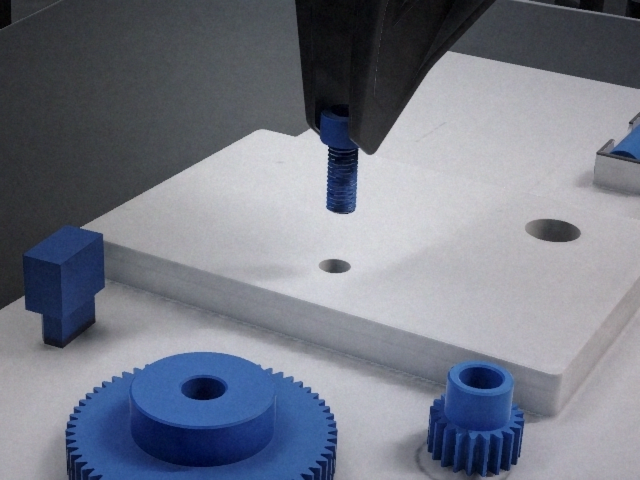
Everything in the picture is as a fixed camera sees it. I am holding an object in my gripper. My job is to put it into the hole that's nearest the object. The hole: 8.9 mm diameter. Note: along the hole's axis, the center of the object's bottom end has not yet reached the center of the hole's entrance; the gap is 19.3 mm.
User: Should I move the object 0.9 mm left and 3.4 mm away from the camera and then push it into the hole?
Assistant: Yes. It's already straight, so go ahead.
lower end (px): (341, 208)
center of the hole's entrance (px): (334, 265)
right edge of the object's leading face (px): (356, 209)
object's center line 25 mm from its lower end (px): (345, 123)
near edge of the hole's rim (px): (334, 272)
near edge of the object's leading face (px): (340, 215)
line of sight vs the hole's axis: 64 deg
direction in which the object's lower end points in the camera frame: [-0.04, 0.90, 0.44]
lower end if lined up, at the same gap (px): (338, 203)
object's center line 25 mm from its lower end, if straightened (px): (345, 122)
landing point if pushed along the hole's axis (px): (337, 271)
